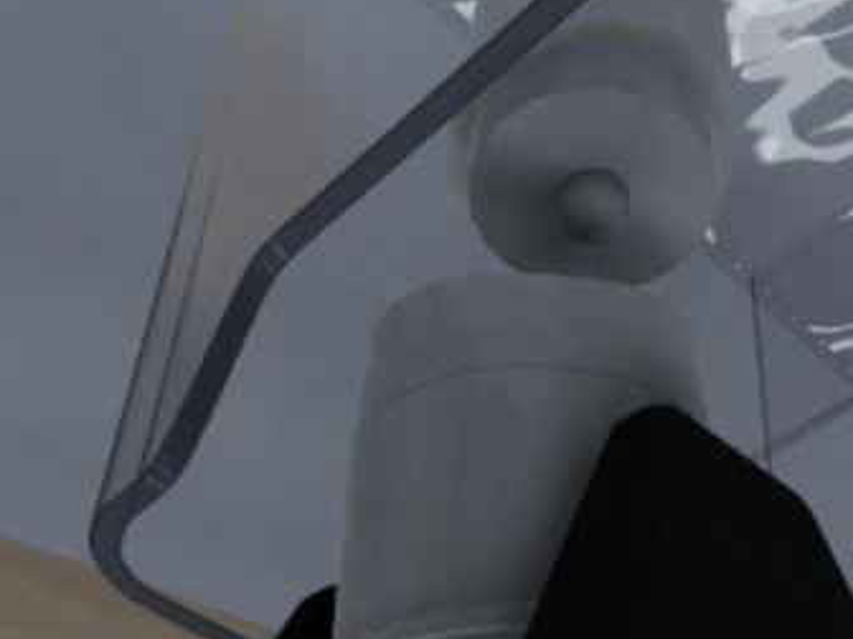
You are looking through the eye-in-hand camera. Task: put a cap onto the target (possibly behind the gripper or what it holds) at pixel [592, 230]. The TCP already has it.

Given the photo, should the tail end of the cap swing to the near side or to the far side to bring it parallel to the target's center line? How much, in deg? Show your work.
If it were straight, the cap would be seen about 45° from end-on
It's seen about 52° from end-on
Its tail end leans 52 - 45 = 7° to the far side, so its leading end points to the near side
=> near side, 7°
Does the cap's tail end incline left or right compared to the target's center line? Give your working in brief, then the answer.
Leading end at [531, 386]
10 mm back along its center line: [531, 508]
If it were straight, that would be at [526, 497]
The difference has a component of 4.8 px right
At about 15.51 px/mm, that's 4.8 / 15.51 = 0.3 mm
Its tail end leans asin(0.3 / 10) = 2° that way, so its leading end points left
=> right
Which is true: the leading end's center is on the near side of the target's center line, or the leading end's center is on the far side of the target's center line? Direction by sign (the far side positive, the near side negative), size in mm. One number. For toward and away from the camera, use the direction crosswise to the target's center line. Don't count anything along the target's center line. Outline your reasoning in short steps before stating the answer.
Leading end at [531, 386], target at [592, 230]
Gap along the axis ≈ 16.1 mm
Pushed straight on, it lands at [537, 233]
Its miss has a component of 4.7 px to the far side
Scale that way ≈ 10.63 px/mm
Offset = 4.7 / 10.63 = 0.4 mm
=> 0.4
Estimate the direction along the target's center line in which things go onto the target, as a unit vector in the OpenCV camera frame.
[0.01, -0.79, 0.61]
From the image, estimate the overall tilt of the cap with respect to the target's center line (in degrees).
7°
